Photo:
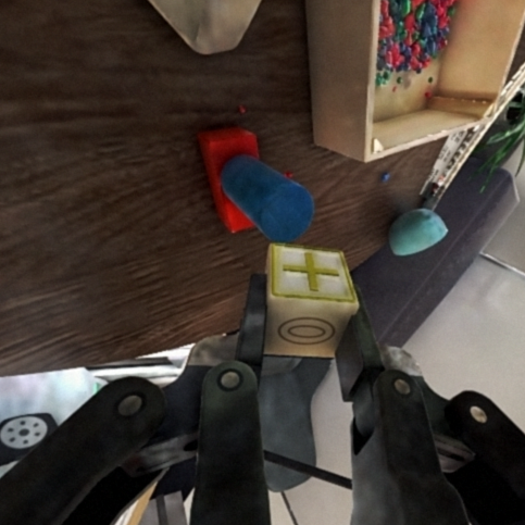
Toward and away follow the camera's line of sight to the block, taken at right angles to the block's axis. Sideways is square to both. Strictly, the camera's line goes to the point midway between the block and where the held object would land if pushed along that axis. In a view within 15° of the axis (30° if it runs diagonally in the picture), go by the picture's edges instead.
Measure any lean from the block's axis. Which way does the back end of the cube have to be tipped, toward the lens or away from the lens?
Away from the lens

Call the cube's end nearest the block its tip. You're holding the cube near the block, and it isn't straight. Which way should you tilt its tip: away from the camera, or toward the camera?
toward

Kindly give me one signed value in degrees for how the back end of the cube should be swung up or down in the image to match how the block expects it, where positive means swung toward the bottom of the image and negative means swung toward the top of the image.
-22°

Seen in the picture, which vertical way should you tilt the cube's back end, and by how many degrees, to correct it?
Up, 22°

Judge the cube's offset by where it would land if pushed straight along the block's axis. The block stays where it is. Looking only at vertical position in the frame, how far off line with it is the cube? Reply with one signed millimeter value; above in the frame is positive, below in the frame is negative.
-16.3 mm

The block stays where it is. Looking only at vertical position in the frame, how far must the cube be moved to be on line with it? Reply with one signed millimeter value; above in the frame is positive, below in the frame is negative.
+16.3 mm
